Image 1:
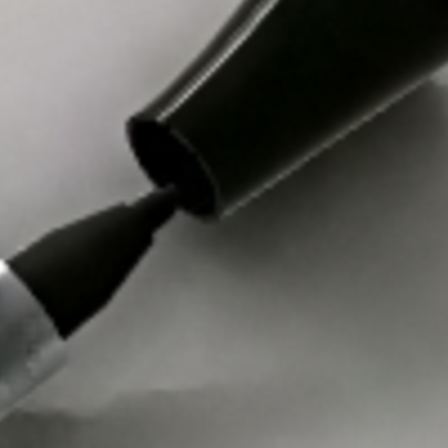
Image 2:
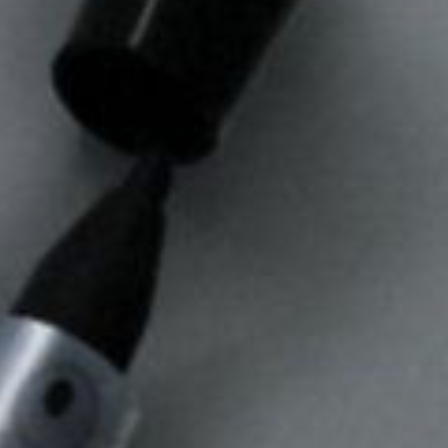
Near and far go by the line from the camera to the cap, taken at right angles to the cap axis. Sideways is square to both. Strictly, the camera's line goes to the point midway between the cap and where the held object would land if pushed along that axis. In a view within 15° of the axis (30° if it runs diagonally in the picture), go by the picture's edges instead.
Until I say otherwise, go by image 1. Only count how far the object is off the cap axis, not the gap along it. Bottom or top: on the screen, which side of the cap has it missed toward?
bottom
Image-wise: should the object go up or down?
Up
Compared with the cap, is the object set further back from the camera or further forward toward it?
Further forward
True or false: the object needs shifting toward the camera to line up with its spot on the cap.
False
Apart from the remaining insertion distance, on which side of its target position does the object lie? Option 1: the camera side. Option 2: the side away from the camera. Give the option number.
1
